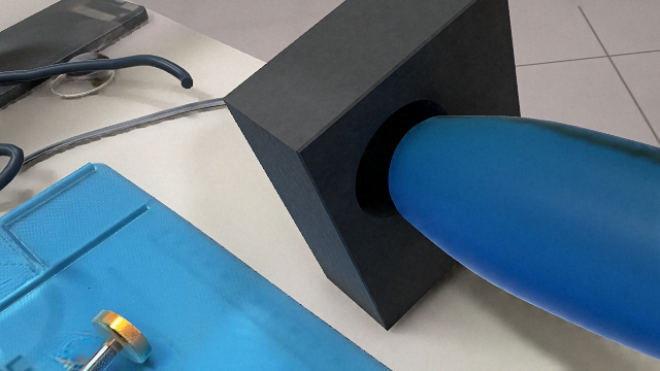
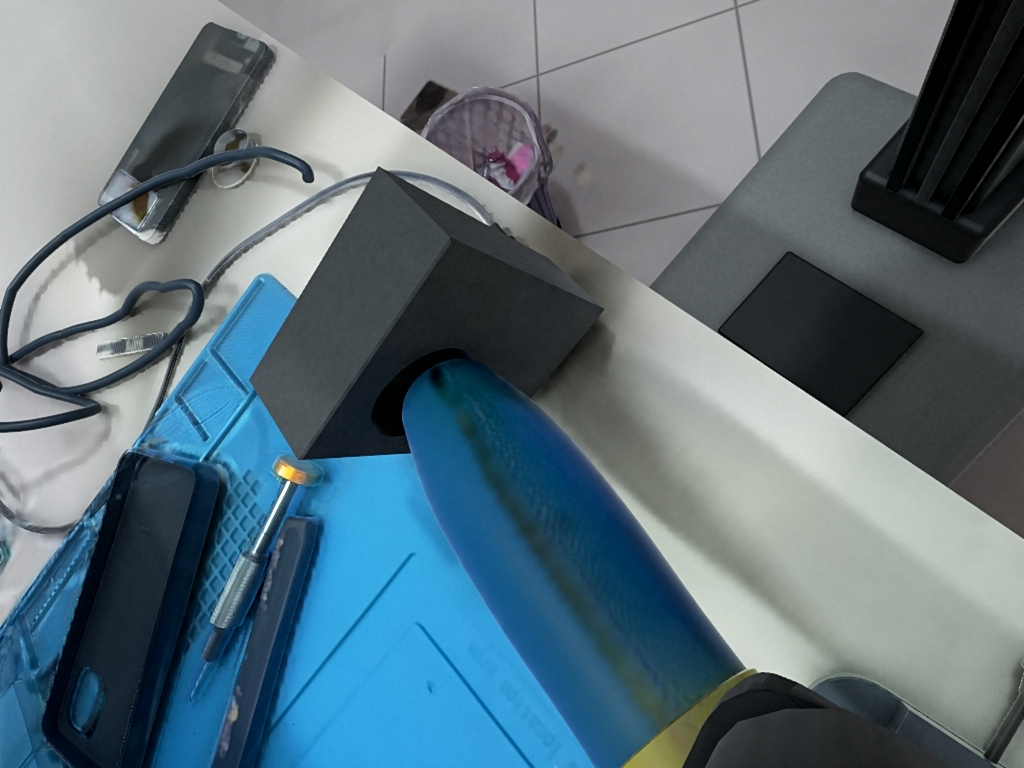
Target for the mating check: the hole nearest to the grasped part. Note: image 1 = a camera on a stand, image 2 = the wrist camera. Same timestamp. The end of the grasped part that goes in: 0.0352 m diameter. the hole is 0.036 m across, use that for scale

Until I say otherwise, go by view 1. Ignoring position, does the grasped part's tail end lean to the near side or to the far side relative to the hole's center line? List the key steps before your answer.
If it were straight, the grasped part would be seen about 57° from end-on
It's seen about 47° from end-on
Its tail end leans 57 - 47 = 10° to the near side, so its leading end points to the far side
Answer: near side

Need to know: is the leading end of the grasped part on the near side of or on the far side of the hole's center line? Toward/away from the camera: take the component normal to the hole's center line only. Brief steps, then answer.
View 1: leading end at [424, 167], hole at [405, 161]
View 2: leading end at [445, 394], hole at [425, 394]
Let g be the gap along the axis, d the offset away from view 1's camera, and s the offset downward in view 1
s ≈ -1.3 mm
In view 1 it looks 5.5 mm out along the axis: 0.82 g + 0.57 d = 5.5
In view 2 it looks 4.7 mm across the axis (right is positive): 0.81 d - 0.58 s = 4.7
Solving: g = 3.3 mm, d = 4.9 mm
Answer: far side

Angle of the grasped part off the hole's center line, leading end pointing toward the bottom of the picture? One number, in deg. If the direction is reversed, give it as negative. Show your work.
Leading end at [424, 167]
50 mm back along its center line: [583, 225]
If it were straight, that would be at [582, 263]
The difference has a component of 32.8 px toward the top of the picture
At about 4.52 px/mm, that's 32.8 / 4.52 = 7.3 mm
Its tail end leans asin(7.3 / 50) = 8° that way, so its leading end points toward the bottom of the picture
Answer: 8
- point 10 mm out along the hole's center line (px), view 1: [431, 177]
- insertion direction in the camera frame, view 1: [-0.63, -0.46, 0.63]
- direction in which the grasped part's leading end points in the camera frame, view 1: [-0.58, -0.27, 0.77]
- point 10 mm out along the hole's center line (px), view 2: [443, 417]
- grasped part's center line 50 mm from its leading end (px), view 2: [531, 517]
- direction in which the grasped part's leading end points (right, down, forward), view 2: [-0.50, -0.60, 0.62]
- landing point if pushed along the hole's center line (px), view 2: [438, 387]
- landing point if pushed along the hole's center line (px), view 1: [415, 162]

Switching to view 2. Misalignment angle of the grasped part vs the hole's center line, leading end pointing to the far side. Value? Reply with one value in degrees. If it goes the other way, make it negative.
13

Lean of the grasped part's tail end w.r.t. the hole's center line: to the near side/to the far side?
near side
